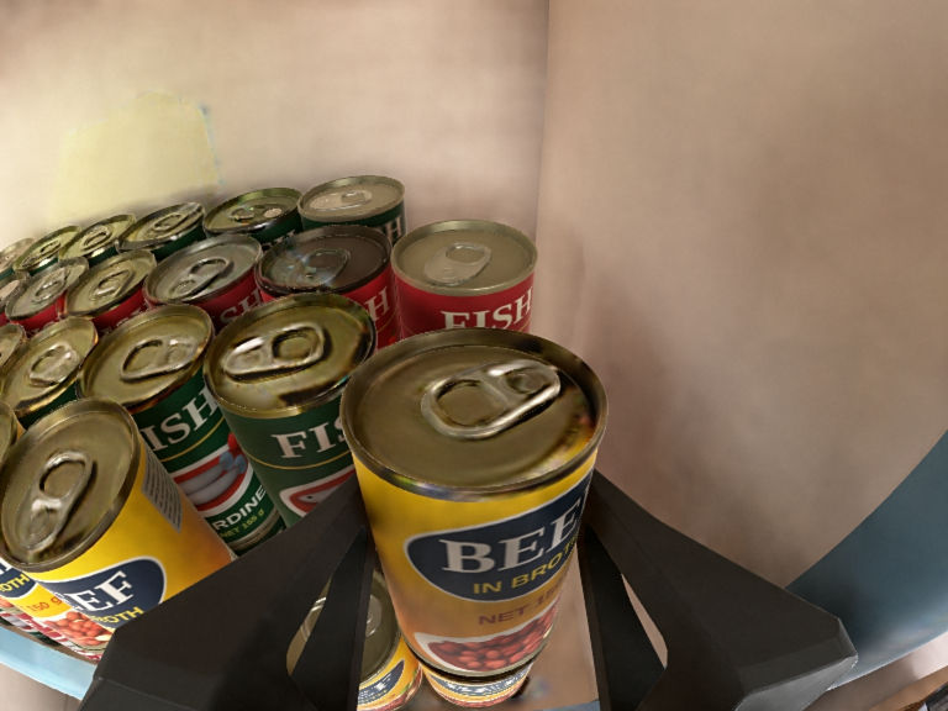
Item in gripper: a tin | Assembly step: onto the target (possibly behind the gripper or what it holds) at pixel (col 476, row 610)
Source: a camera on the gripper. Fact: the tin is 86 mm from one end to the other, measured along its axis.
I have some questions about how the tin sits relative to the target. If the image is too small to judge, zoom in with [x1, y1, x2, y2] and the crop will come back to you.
[300, 291, 720, 711]
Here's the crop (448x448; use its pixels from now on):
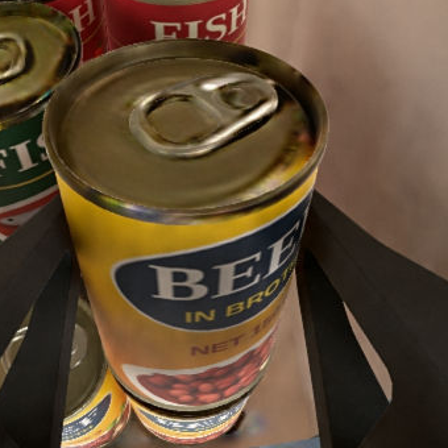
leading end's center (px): (188, 332)
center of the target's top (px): (188, 340)
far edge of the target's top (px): (188, 268)
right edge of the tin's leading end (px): (274, 330)
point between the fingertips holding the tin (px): (186, 207)
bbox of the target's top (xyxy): [105, 268, 270, 419]
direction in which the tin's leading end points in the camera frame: [0.01, 0.85, 0.53]
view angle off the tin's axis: 28.0°
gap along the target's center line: 8.3 mm
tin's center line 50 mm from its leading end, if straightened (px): (188, 261)
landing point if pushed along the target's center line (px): (188, 340)

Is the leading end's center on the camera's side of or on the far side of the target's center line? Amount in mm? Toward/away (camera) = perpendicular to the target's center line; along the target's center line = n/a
camera's side, 0.2 mm

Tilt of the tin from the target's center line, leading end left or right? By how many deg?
right, 0.4°

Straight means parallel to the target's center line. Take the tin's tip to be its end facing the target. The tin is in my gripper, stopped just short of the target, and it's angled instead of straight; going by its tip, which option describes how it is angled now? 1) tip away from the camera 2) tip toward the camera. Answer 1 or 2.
2
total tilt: 9.3°
